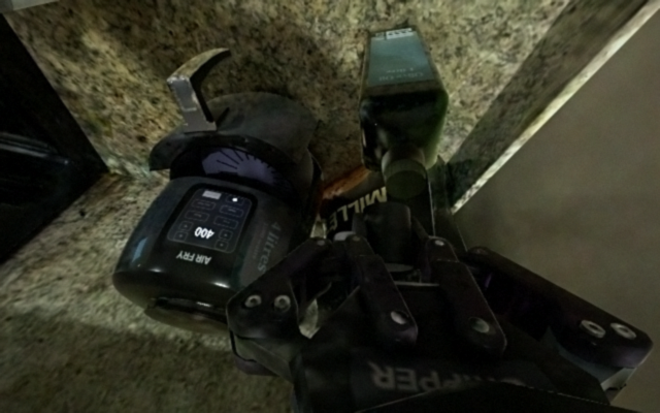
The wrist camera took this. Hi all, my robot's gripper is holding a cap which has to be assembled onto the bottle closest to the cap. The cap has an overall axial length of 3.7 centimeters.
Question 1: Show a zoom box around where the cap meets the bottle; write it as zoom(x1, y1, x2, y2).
zoom(290, 160, 430, 300)
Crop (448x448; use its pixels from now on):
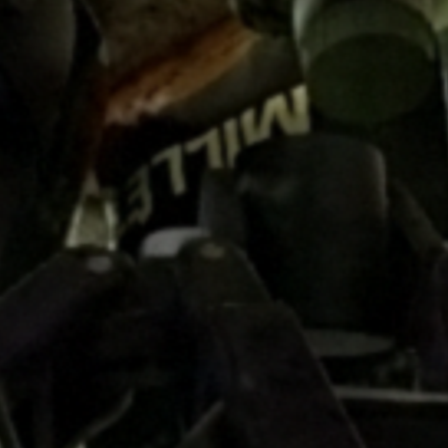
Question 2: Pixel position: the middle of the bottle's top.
(368, 81)
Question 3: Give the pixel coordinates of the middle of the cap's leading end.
(306, 163)
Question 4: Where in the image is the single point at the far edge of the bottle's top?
(369, 123)
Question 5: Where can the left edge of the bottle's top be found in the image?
(304, 86)
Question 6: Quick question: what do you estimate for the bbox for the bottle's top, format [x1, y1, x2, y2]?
[305, 32, 434, 123]
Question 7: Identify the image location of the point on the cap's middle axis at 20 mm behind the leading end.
(309, 255)
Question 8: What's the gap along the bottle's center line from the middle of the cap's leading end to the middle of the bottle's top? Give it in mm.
20.7 mm
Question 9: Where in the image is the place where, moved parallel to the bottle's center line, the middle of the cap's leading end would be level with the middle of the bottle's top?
(304, 95)
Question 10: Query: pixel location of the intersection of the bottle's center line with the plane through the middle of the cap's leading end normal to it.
(375, 150)
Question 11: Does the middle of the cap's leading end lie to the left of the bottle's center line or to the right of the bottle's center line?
left
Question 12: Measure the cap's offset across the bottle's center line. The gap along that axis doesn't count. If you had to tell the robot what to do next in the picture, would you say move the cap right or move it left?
I'd say move it right.
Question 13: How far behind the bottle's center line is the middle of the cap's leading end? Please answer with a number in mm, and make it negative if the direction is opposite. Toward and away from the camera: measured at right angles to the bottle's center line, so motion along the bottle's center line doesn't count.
2.8
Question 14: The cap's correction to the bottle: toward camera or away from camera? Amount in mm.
Toward camera, 2.8 mm.
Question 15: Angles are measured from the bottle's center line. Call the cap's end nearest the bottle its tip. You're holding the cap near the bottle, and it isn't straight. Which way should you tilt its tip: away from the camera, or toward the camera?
away
